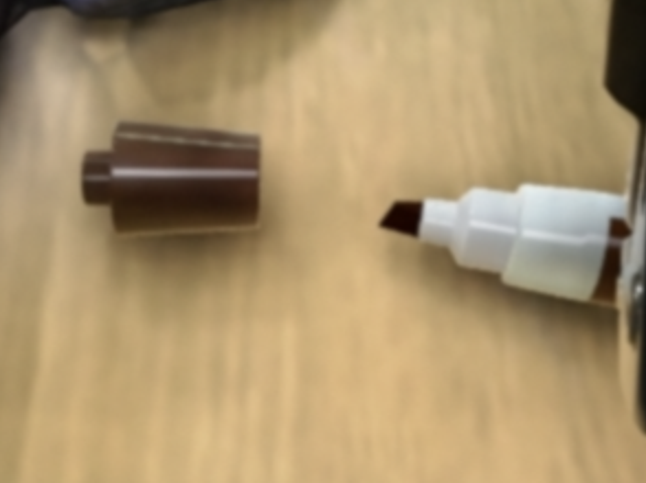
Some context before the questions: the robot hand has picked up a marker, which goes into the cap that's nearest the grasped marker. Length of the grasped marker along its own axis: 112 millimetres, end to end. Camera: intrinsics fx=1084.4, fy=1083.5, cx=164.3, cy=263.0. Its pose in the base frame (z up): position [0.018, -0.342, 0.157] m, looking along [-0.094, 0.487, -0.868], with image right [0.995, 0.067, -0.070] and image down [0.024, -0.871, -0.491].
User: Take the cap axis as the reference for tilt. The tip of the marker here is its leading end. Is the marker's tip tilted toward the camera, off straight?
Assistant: No.
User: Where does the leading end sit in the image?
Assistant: [380, 215]
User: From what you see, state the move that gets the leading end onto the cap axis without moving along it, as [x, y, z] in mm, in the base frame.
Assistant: [0.0, 4.1, 3.2]
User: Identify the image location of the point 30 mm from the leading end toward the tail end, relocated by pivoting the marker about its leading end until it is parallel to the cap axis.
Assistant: [571, 219]
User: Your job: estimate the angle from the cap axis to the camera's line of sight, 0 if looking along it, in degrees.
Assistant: 90°
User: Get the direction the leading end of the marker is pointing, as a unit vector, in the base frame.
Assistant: [-0.98, 0.18, -0.02]
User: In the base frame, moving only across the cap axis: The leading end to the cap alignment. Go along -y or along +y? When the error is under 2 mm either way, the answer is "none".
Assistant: +y
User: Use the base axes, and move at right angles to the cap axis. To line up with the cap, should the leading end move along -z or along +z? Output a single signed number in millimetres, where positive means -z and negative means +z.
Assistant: -3
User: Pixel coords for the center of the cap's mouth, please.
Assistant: [259, 180]
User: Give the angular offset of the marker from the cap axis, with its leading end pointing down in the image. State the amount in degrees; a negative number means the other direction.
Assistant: -8
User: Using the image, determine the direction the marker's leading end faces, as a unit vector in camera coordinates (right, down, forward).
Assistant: [-0.97, -0.17, 0.19]
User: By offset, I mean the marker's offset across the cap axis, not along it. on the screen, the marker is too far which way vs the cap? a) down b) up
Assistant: a
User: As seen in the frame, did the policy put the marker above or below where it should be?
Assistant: Below
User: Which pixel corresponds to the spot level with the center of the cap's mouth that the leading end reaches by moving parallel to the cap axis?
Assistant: [258, 212]
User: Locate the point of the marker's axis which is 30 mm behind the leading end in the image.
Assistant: [573, 246]
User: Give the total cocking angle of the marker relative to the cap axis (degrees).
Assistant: 10°
